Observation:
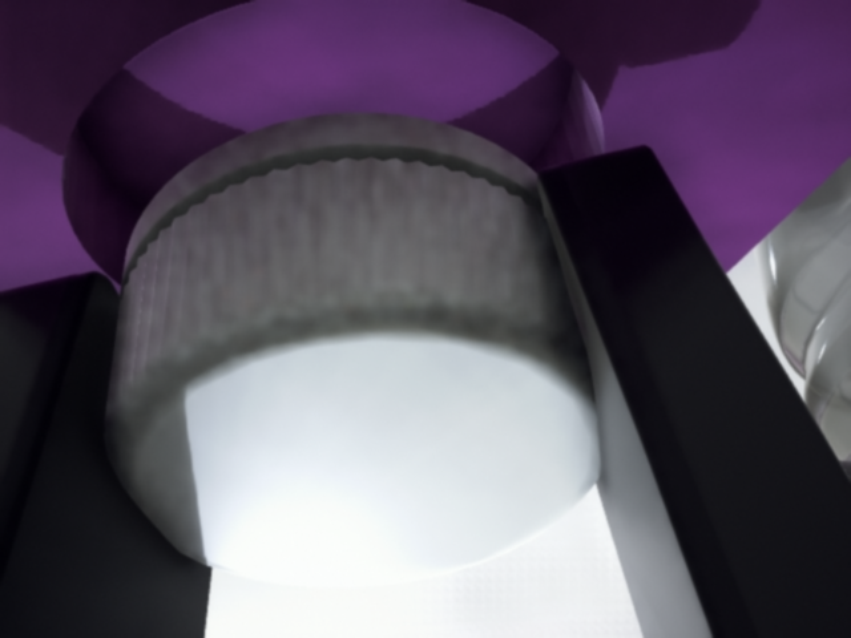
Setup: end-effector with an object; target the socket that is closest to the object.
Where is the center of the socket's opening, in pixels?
(344, 203)
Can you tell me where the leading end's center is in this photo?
(356, 294)
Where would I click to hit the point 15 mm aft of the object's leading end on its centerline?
(369, 484)
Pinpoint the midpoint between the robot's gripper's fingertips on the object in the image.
(358, 334)
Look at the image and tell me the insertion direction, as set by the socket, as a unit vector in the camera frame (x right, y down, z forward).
[-0.15, -0.85, 0.51]
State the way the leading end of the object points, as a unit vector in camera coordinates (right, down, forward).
[-0.10, -0.75, 0.65]
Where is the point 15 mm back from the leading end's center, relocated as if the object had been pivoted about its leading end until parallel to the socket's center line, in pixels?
(384, 502)
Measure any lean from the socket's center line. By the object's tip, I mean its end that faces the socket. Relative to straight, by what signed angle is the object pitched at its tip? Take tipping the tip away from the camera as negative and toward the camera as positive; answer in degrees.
-10°
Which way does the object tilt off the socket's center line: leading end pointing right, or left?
Right
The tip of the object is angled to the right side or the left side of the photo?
It is angled to the right side.
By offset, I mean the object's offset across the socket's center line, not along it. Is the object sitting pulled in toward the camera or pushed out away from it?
Pushed out away from the camera, 2.8 mm.
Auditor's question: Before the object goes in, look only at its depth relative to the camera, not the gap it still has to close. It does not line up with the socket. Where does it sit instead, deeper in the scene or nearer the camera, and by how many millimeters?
Deeper in the scene, 2.8 mm
